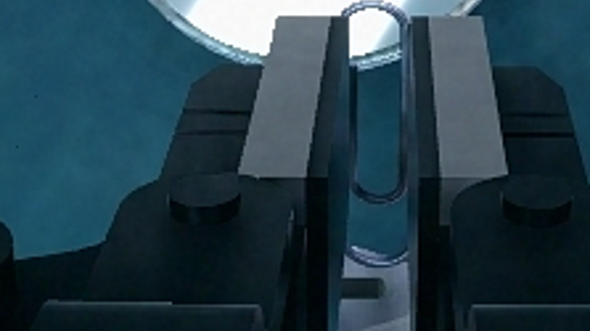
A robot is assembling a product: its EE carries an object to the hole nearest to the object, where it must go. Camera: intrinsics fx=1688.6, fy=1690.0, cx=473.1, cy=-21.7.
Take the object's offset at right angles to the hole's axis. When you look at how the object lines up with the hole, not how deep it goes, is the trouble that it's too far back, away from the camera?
Yes

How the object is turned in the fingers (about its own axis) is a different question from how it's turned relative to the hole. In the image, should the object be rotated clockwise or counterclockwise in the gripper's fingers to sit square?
counterclockwise

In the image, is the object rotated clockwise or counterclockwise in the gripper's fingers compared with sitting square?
clockwise

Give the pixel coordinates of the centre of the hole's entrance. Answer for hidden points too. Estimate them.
[327, 287]

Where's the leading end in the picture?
[376, 267]

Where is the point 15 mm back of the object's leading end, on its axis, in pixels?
[377, 130]

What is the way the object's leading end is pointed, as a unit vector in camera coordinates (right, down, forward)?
[-0.02, 0.94, 0.34]

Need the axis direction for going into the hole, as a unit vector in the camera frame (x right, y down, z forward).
[-0.03, 0.94, 0.33]

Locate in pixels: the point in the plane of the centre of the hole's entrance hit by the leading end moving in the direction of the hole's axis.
[376, 279]
